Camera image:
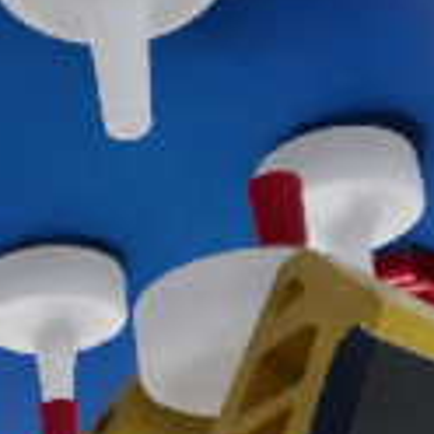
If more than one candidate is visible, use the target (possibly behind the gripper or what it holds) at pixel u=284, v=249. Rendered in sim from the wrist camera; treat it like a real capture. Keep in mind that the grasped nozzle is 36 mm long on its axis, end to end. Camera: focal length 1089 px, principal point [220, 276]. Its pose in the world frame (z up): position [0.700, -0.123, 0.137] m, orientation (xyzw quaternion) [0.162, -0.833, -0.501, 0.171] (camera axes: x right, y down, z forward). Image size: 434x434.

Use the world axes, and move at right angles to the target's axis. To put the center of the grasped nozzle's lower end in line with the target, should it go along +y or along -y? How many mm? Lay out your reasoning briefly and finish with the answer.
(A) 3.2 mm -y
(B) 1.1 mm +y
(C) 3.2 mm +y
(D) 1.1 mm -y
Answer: Move right ≈ 6.0 mm, along [-0.84, -0.54, 0.00]
Move farther from the camera ≈ 0.1 mm, along [-0.54, 0.84, 0.00]
y: 6.0 × -0.54 + 0.1 × 0.84 = -3.2 mm
So: A
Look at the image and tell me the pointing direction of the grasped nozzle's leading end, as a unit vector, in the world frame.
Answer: [0.00, 0.00, -1.00]
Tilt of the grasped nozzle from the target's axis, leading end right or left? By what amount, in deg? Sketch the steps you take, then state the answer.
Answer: Leading end at [249, 301]
10 mm back along its center line: [259, 368]
If it were straight, that would be at [259, 368]
The difference has a component of 0.1 px right
At about 7.44 px/mm, that's 0.1 / 7.44 = 0.0 mm
Its rear end leans asin(0.0 / 10) = 0° that way
So: 0°
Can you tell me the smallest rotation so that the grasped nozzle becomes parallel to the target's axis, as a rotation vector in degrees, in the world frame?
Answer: [0, 0, 0]
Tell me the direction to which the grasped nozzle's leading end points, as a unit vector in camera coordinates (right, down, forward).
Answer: [-0.12, -0.89, 0.44]
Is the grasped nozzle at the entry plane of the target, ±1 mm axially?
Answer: no
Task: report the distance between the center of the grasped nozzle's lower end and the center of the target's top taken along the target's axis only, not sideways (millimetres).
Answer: 7.1
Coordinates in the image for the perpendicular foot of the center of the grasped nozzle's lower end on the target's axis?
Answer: [292, 295]
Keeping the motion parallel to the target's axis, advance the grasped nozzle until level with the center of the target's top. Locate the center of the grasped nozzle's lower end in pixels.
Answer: [242, 256]
